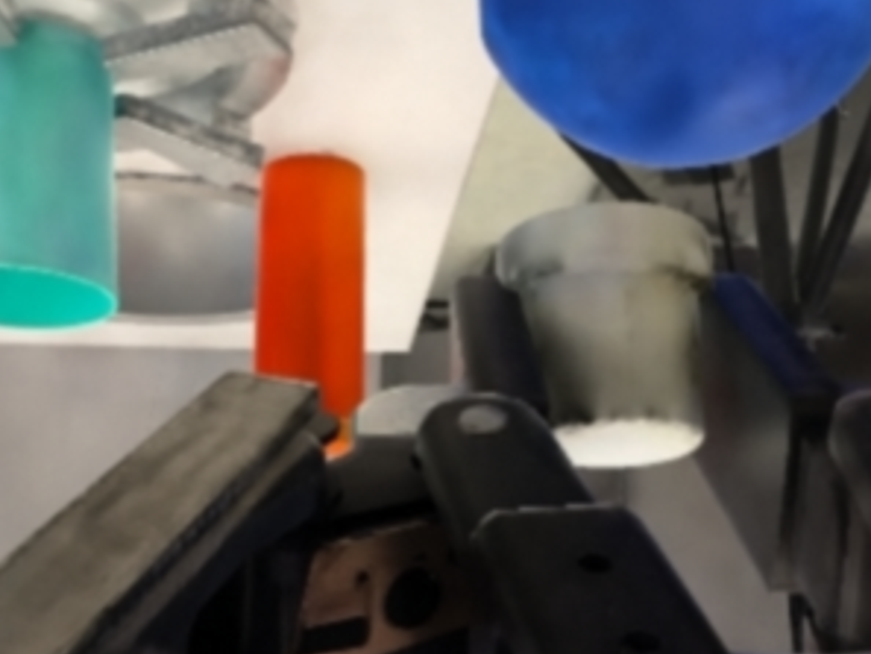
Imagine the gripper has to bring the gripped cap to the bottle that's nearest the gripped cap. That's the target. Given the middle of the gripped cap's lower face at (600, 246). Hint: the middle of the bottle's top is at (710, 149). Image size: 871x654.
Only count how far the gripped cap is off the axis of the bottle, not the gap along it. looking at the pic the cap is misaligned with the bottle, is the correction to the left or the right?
to the right
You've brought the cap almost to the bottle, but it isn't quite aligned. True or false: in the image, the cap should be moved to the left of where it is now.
False
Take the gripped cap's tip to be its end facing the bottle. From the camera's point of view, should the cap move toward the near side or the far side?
Toward the far side.
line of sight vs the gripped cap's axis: 66°
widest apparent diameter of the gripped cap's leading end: 213 px
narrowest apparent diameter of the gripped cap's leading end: 86 px
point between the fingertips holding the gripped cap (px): (595, 350)
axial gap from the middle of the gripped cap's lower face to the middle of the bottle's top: 15.9 mm
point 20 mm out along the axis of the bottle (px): (724, 296)
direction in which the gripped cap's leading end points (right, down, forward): [0.01, -0.90, 0.43]
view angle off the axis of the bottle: 66°
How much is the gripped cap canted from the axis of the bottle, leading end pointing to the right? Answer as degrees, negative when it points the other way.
-1
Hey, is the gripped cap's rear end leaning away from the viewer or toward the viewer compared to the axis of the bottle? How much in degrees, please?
toward, 4°
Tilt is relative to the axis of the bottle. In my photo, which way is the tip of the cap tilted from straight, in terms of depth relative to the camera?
Away from the camera
